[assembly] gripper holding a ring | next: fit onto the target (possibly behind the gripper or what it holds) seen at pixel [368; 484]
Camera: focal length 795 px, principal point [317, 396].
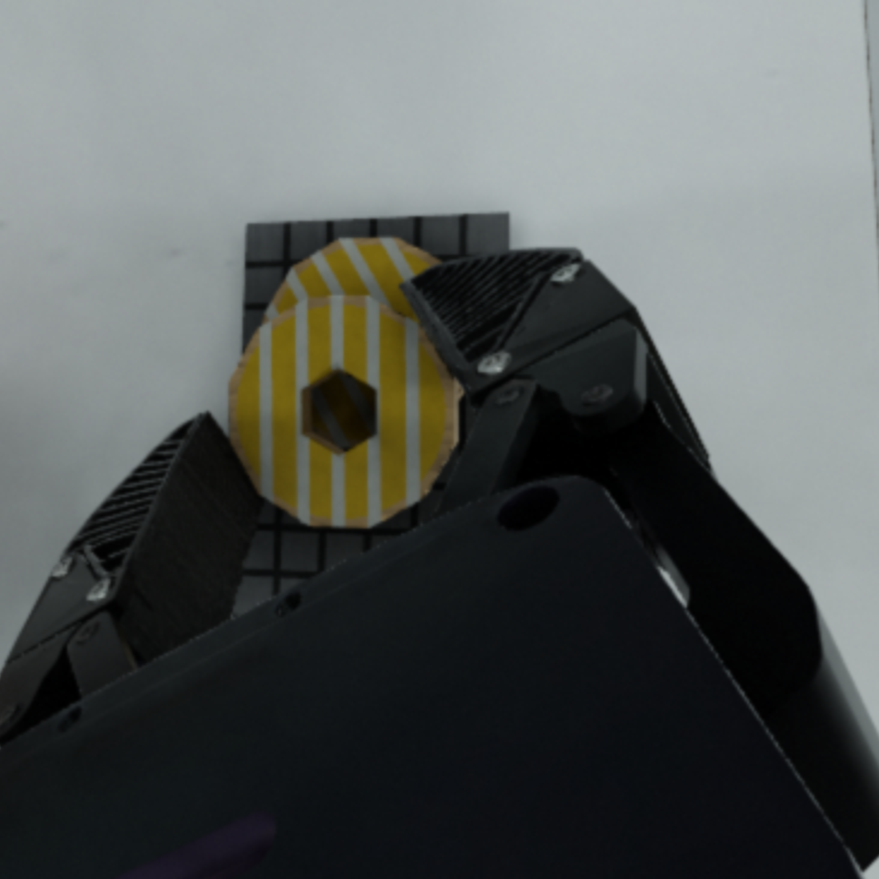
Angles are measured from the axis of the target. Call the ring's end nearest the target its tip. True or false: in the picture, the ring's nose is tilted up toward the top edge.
True
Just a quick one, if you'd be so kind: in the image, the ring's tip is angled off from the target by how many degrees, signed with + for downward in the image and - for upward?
-8°
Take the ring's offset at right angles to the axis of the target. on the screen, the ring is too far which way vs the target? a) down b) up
b
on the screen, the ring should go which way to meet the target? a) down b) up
a
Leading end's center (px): [347, 410]
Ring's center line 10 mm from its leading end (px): [338, 411]
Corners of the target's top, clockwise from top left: [245, 222], [511, 210], [511, 788], [225, 759]
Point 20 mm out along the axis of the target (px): [356, 484]
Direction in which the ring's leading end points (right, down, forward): [0.24, -0.02, 0.97]
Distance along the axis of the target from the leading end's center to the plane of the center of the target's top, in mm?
Unclear from nearly end-on: roughly 0 to 19 mm. A look from the side would settle it.
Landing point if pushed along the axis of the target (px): [356, 415]
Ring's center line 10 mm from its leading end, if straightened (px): [340, 406]
